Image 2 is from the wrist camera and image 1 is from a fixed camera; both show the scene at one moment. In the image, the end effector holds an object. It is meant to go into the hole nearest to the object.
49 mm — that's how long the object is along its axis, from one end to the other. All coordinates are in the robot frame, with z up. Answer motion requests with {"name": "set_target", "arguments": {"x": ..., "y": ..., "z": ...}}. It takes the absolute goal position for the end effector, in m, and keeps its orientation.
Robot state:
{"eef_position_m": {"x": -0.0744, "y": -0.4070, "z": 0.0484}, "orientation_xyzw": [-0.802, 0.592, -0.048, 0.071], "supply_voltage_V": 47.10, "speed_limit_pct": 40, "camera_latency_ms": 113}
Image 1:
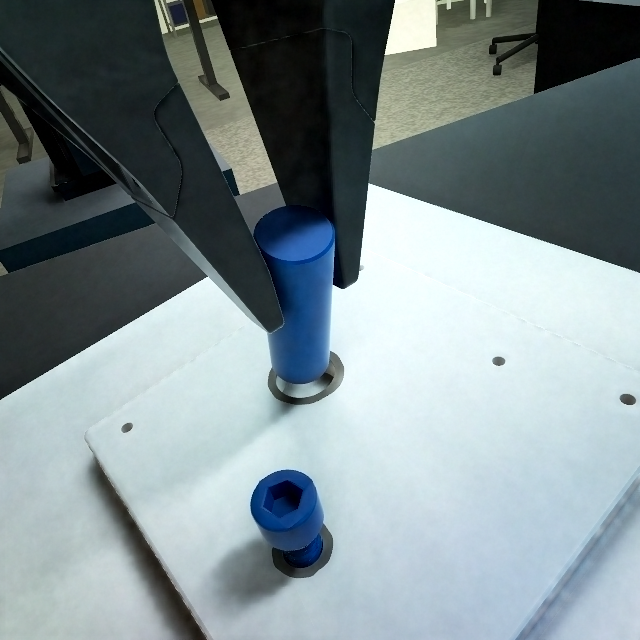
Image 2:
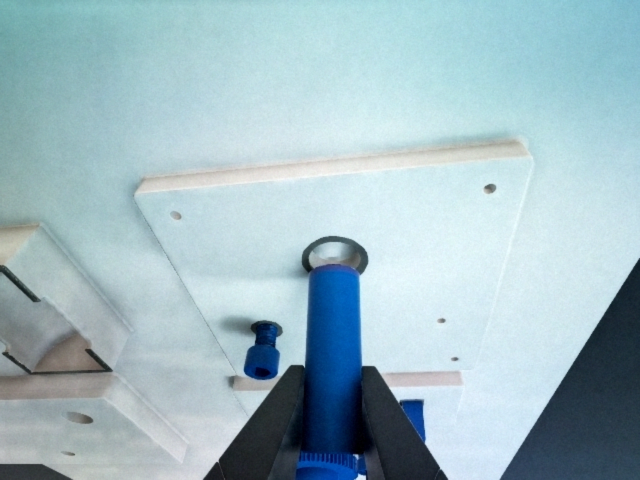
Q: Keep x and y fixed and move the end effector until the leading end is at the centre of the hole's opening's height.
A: {"name": "set_target", "arguments": {"x": -0.0744, "y": -0.4070, "z": 0.0424}}

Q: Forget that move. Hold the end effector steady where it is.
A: {"name": "set_target", "arguments": {"x": -0.0744, "y": -0.4070, "z": 0.0484}}
